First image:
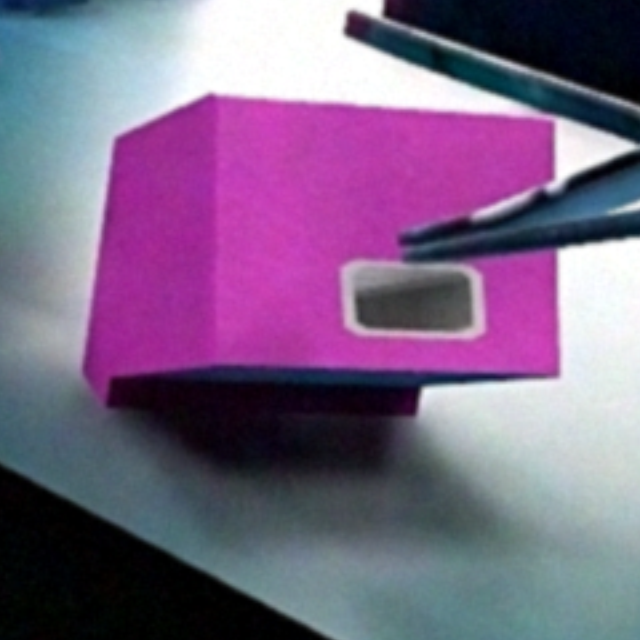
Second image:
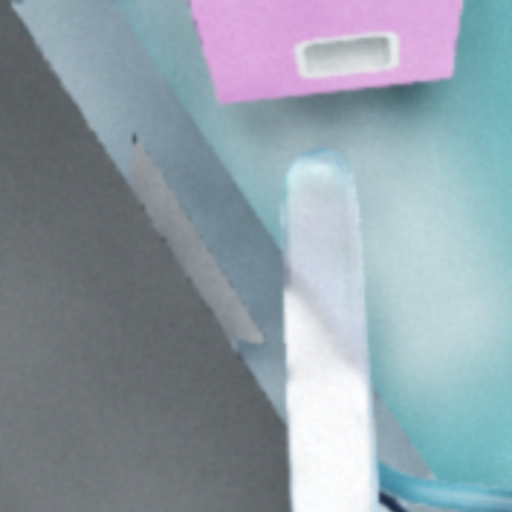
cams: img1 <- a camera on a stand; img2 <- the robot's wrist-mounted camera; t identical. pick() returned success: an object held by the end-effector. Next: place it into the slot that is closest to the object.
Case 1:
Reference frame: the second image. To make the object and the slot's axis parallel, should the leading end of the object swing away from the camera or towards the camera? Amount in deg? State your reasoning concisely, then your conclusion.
If it were straight, the object would be seen about 58° from end-on
It's seen about 57° from end-on
Its rear end leans 58 - 57 = 1° towards the camera, so its leading end points away from the camera
So: 1° towards
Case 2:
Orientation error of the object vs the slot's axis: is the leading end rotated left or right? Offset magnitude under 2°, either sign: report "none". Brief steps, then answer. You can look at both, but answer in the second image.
Leading end at (316, 157)
30 mm back along its center line: (329, 391)
If it were straight, that would be at (332, 392)
The difference has a component of 2.4 px left
At about 7.79 px/mm, that's 2.4 / 7.79 = 0.3 mm
Its rear end leans asin(0.3 / 30) = 1° that way, so its leading end points right
So: none
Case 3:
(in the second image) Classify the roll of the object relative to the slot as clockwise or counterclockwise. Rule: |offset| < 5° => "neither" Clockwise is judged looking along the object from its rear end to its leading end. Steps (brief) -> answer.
Across its leading end, its midline runs from (287, 162) to (345, 151)
Matched to the slot, that would run from (286, 159) to (345, 154)
So it's rolled about 9° counterclockwise
So: Counterclockwise
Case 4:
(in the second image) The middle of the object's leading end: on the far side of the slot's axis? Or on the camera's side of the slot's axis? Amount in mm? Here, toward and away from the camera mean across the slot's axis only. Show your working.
The second image: leading end at (316, 157), slot at (347, 55)
The first image: leading end at (435, 245), slot at (413, 299)
Let g be the gap along the axis, d the offset away from the second image's camera, and s the offset to the right in the second image
s ≈ -5.0 mm
In the second image it looks 9.8 mm out along the axis: 0.8 g + 0.6 d + 0.02 s = 9.8
In the first image it looks -4.0 mm across the axis (down is positive): 0.98 d + 0.19 s = -4.0
Solving: g = 14.7 mm, d = -3.1 mm
So: 3.1 mm to the camera's side
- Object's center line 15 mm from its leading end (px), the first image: (521, 224)
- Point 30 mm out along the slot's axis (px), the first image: (586, 272)
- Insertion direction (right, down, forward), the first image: [-0.30, 0.18, 0.94]
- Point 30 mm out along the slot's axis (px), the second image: (363, 284)
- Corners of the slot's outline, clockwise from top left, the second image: (303, 44), (391, 34), (390, 66), (306, 75)
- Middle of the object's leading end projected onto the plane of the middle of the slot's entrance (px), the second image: (308, 41)
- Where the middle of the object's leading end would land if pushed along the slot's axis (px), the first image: (361, 260)
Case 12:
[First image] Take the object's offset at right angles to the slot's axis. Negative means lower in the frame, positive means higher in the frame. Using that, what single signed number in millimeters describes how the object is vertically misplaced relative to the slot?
+4.1 mm
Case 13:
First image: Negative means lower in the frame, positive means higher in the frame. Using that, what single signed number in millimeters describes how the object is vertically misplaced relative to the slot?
+4.1 mm
